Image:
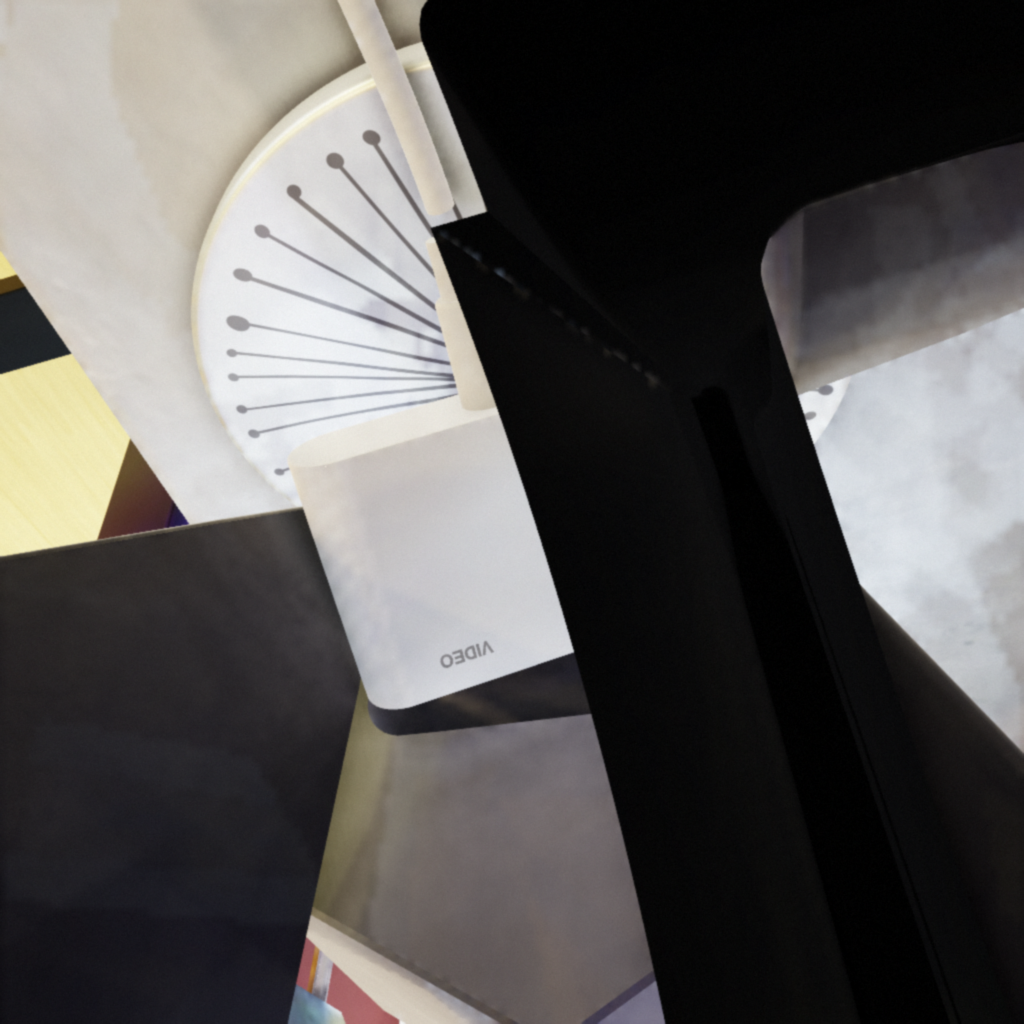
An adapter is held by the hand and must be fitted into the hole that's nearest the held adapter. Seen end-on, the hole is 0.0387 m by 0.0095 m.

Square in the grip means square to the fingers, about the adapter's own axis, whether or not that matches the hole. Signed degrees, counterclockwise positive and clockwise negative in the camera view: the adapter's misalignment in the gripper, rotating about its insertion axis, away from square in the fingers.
23°
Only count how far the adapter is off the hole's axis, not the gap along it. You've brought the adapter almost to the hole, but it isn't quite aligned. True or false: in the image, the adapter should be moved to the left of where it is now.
True
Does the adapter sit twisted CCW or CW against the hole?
It sits twisted 19° CCW.
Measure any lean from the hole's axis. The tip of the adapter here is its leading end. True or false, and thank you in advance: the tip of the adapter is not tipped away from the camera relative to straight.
True
